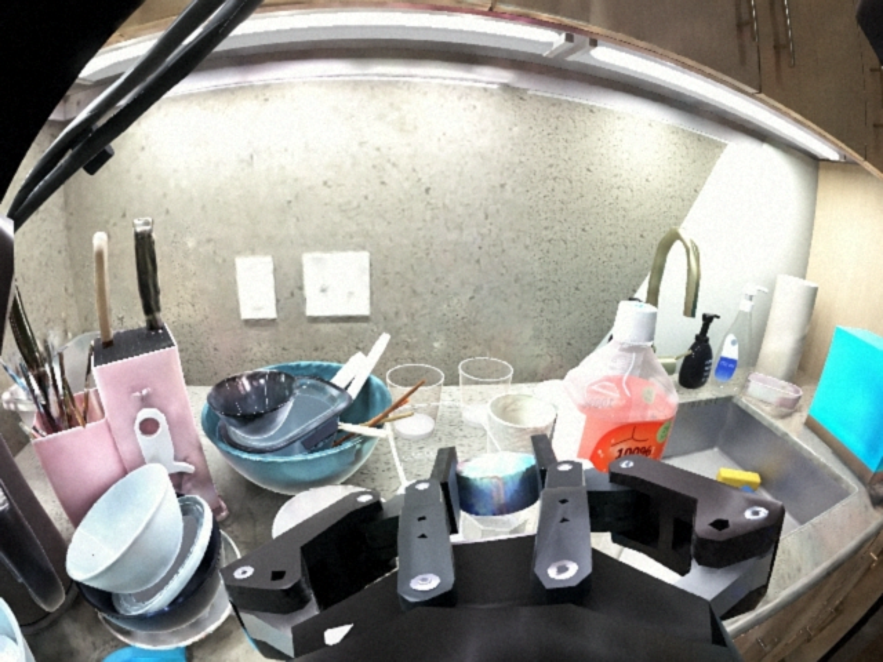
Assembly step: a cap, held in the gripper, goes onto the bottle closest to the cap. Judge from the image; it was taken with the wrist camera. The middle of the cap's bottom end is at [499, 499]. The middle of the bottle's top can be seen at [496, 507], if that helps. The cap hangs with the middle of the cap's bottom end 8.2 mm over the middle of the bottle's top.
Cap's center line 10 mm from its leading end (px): [496, 476]
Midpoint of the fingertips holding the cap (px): [495, 463]
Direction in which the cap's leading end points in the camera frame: [0.14, 0.99, -0.04]
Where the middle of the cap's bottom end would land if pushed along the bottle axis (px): [496, 513]

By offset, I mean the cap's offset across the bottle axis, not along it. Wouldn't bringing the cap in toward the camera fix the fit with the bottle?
No

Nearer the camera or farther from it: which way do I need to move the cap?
Farther from it.

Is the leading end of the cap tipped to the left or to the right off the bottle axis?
Right

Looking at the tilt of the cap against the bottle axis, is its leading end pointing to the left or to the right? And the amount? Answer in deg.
14 deg right

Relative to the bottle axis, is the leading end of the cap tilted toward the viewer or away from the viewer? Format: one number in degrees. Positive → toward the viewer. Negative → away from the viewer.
20

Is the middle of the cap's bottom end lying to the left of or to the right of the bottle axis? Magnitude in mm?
1 mm right
